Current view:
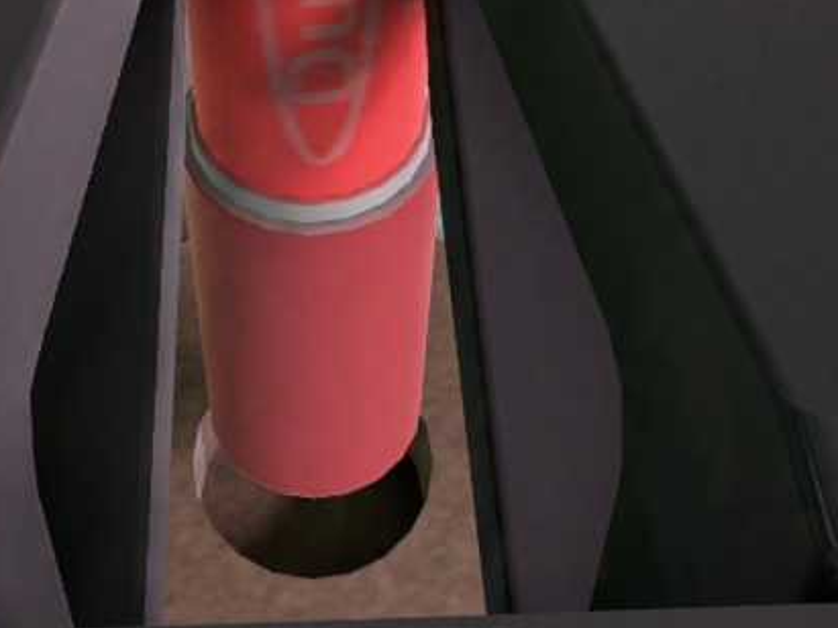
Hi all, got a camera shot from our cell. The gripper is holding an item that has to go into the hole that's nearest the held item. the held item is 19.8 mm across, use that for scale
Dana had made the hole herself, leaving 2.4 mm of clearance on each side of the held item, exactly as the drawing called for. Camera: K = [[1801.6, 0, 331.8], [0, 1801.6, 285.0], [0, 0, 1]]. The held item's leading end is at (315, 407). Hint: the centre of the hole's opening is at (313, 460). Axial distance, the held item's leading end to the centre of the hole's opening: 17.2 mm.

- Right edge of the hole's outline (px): (433, 463)
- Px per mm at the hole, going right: 9.6
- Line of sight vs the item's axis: 29°
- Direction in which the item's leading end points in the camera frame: [0.00, 0.54, 0.84]
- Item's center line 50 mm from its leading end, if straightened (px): (321, 177)
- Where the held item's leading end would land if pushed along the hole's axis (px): (313, 460)
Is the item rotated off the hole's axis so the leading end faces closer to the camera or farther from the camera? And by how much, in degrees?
Closer, 10°
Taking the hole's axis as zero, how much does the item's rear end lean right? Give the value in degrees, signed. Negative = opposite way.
-1
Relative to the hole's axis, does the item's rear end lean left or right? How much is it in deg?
Left, 1°
